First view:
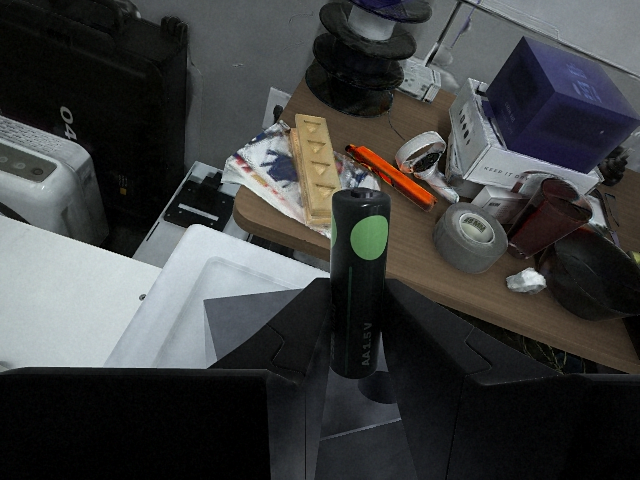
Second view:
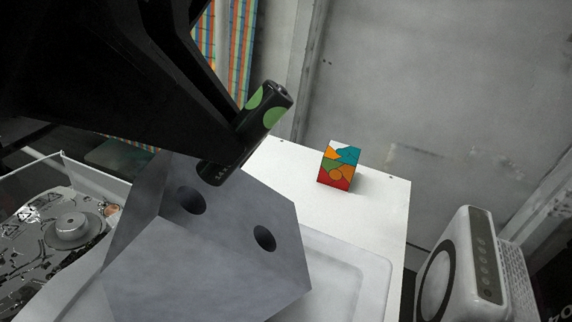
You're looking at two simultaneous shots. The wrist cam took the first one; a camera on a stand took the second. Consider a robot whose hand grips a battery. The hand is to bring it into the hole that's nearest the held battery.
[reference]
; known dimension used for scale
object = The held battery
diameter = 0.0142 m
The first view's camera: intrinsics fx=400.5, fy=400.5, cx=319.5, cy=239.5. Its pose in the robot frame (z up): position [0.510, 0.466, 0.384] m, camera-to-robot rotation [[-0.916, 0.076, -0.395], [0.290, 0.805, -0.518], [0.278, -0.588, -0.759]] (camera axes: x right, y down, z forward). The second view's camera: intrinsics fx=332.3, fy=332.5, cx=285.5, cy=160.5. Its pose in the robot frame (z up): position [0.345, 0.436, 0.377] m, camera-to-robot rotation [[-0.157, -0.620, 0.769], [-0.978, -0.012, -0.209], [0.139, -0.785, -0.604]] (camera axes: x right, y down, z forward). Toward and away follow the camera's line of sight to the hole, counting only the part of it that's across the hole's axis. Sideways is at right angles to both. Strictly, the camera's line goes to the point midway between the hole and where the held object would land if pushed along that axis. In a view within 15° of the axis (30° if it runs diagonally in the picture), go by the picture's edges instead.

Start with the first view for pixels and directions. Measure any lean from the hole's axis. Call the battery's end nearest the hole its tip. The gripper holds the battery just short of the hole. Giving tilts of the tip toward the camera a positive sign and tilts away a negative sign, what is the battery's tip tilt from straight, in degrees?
-4.3°

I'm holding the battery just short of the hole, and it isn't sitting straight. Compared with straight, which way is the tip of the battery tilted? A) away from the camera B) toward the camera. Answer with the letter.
A

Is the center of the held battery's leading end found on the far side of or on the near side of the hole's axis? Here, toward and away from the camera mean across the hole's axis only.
near side

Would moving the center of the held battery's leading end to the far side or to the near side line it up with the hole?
far side

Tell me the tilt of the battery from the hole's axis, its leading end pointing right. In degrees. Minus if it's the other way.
1.6
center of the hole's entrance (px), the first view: (382, 386)
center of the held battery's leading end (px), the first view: (352, 363)
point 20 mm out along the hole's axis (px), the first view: (389, 326)
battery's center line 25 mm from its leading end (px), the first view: (356, 285)
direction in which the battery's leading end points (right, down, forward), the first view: [-0.01, 0.93, 0.37]
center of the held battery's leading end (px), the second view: (208, 175)
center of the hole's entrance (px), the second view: (191, 199)
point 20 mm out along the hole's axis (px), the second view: (221, 170)
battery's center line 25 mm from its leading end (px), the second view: (243, 135)
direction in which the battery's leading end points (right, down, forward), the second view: [-0.65, 0.68, 0.34]
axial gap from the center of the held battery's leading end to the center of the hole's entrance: 8.5 mm
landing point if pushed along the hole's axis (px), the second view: (197, 187)
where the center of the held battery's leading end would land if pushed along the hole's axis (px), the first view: (350, 388)

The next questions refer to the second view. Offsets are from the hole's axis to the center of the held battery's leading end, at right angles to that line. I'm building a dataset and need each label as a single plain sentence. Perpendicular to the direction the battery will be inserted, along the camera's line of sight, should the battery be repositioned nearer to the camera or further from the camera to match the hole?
It should be repositioned nearer to the camera.
